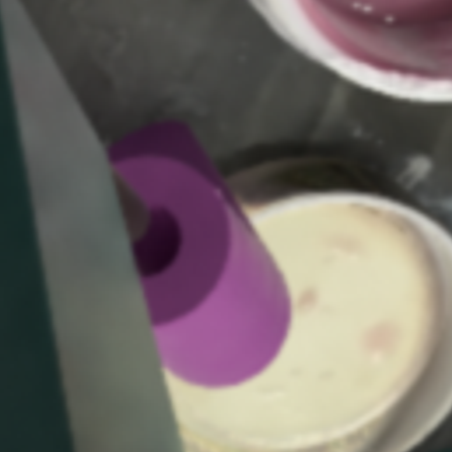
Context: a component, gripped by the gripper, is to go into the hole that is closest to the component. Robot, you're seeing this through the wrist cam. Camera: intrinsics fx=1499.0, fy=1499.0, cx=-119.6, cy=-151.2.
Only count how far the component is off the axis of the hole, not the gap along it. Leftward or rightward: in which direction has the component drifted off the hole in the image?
Rightward

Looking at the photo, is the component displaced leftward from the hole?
No

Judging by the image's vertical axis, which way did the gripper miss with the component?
Down
